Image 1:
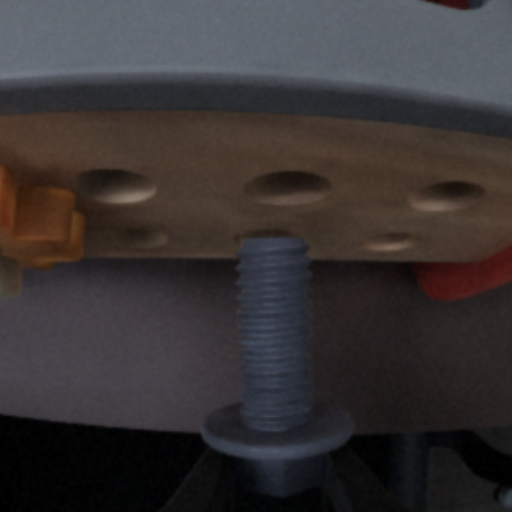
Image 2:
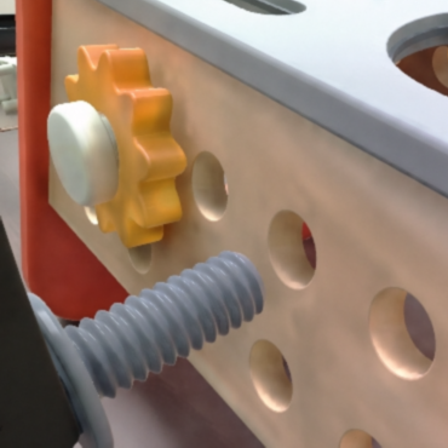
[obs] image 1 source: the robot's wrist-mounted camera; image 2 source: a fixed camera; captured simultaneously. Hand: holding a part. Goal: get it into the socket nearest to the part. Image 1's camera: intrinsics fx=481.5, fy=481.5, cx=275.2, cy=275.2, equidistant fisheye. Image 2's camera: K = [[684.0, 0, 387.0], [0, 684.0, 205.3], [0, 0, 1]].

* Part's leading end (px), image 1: x=275, y=238
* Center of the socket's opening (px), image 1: x=288, y=189
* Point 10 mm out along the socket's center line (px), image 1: x=289, y=236
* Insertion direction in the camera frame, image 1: [-0.02, -0.97, 0.22]
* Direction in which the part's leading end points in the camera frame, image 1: [-0.02, -1.00, -0.03]
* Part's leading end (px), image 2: x=249, y=279
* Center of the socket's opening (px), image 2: x=291, y=249
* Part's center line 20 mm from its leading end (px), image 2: x=164, y=324
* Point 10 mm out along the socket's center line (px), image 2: x=251, y=258
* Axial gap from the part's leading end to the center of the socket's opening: 8.4 mm
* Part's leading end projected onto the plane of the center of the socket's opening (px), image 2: x=281, y=271
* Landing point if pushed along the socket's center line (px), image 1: x=274, y=201
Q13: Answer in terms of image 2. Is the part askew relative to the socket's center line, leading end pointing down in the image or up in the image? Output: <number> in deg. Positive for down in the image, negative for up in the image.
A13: -13
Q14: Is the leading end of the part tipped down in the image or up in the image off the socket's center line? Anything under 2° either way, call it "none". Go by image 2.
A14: Up
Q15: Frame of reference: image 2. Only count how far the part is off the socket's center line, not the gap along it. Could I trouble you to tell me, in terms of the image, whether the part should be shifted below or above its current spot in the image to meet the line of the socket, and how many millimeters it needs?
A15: Above, 4.3 mm
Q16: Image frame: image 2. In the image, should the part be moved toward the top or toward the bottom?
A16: Top
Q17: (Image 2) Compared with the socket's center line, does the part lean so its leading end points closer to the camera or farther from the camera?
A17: Closer
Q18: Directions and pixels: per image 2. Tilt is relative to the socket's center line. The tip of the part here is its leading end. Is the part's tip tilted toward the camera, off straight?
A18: Yes.
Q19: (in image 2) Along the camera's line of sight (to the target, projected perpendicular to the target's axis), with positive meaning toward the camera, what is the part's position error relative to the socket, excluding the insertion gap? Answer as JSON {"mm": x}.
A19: {"mm": -5.4}
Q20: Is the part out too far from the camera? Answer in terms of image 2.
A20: Yes
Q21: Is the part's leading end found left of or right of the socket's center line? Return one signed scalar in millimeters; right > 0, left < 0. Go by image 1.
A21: -2.9
